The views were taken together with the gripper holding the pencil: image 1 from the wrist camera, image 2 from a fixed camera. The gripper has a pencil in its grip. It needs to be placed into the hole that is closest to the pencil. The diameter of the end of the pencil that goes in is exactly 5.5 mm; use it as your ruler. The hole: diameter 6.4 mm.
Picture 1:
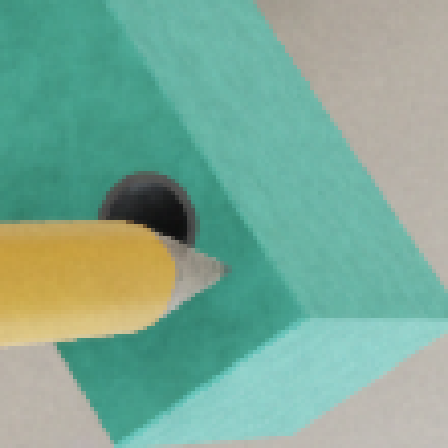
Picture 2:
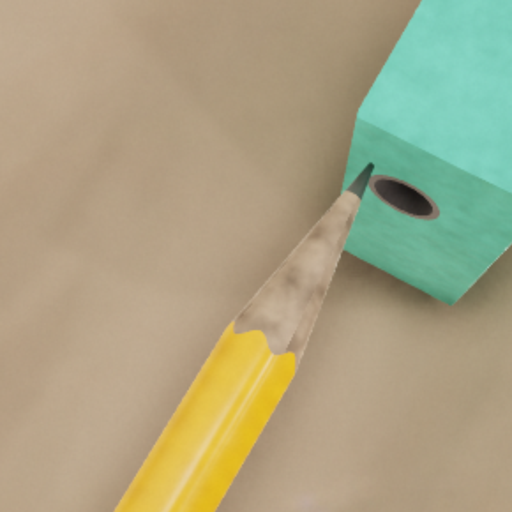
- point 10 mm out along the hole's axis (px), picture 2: (355, 284)
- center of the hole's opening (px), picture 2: (403, 197)
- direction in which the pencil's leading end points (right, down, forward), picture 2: [0.51, -0.84, 0.20]

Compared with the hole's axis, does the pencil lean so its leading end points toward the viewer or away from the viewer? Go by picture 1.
away

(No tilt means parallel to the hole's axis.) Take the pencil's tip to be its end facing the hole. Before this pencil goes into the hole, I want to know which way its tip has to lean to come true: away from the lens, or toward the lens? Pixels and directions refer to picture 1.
Toward the lens
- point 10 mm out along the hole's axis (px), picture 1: (88, 221)
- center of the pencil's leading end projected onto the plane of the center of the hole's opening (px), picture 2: (376, 156)
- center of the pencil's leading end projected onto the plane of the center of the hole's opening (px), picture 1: (232, 269)
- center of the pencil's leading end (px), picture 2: (372, 163)
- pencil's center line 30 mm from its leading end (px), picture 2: (202, 447)
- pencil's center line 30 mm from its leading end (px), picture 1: (63, 280)
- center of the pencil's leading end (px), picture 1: (227, 269)

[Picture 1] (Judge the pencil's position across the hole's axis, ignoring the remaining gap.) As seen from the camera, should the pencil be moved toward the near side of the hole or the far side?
far

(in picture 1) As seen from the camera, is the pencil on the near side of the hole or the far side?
near

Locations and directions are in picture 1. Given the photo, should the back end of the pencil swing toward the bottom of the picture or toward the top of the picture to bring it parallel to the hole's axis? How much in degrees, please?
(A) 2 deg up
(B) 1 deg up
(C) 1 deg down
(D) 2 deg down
A

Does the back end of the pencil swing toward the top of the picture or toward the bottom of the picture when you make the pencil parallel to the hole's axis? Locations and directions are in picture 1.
up
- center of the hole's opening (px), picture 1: (147, 225)

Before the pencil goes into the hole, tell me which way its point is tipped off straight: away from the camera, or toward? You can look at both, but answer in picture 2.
Away

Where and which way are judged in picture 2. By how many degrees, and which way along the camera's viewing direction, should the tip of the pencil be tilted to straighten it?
3° toward the camera

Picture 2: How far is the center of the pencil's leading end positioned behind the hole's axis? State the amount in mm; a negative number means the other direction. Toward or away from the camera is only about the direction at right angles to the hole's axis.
-5.9

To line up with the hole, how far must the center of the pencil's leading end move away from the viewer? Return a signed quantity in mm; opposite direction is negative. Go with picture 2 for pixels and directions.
5.9
